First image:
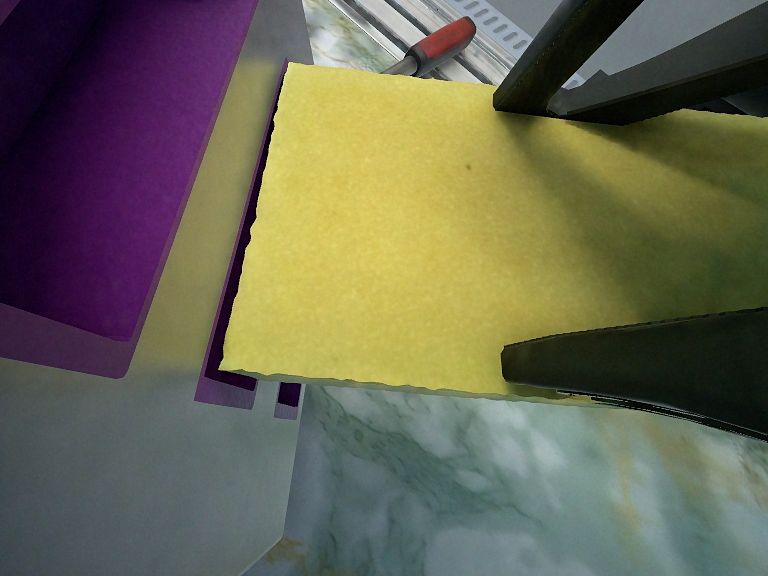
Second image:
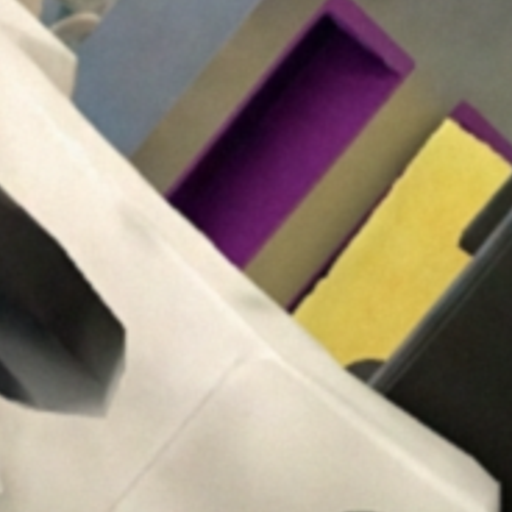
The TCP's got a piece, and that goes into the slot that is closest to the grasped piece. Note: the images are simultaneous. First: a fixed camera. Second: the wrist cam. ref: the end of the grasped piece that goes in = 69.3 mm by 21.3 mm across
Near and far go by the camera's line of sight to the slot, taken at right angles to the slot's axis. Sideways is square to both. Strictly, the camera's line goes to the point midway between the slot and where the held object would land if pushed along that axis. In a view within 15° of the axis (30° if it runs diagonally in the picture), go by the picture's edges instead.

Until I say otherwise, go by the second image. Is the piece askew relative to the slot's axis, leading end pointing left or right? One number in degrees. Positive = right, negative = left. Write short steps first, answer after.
Leading end at [373, 263]
10 mm back along its center line: [398, 291]
If it were straight, that would be at [396, 290]
The difference has a component of 0.8 px right
At about 4.93 px/mm, that's 0.8 / 4.93 = 0.2 mm
Its back end leans asin(0.2 / 10) = 1° that way, so its leading end points left
So: -1

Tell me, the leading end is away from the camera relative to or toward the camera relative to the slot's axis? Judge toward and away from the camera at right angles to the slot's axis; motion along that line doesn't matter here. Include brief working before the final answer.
The second image: leading end at [373, 263], slot at [376, 266]
The first image: leading end at [270, 216], slot at [269, 223]
Let g be the gap along the axis, d the offset away from the second image's camera, and s the offset to the right in the second image
s ≈ 0.0 mm
In the second image it looks -1.0 mm out along the axis: 0.73 g + 0.68 d = -1.0
In the first image it looks -1.6 mm across the axis (down is positive): 0.73 d - 0.69 s = -1.6
Solving: g = 0.7 mm, d = -2.2 mm
So: toward

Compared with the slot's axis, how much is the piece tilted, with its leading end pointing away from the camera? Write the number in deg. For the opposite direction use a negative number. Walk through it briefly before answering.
If it were straight, the piece would be seen about 47° from end-on
It's seen about 51° from end-on
Its back end leans 51 - 47 = 4° away from the camera, so its leading end points toward the camera
So: -4

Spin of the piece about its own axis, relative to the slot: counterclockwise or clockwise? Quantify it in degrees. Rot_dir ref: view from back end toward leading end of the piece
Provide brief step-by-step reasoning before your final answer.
Across its leading end, its midline runs from [276, 378] to [473, 135]
Matched to the slot, that would run from [271, 376] to [478, 139]
So it's rolled about 3° counterclockwise
So: 3° counterclockwise
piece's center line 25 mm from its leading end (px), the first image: [384, 227]
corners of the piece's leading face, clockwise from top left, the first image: [287, 59], [301, 131], [252, 381], [213, 368]
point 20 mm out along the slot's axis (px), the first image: [358, 228]
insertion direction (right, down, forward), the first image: [-1.00, -0.06, 0.03]
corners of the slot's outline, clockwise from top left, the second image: [453, 115], [510, 163], [306, 396], [234, 367]
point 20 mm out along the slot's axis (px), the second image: [424, 322]
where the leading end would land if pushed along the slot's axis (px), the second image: [371, 261]
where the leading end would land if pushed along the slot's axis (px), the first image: [267, 216]

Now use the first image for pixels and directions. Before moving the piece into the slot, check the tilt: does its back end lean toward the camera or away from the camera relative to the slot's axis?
away

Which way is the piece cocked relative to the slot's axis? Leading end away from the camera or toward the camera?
toward

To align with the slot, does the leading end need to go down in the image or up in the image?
down
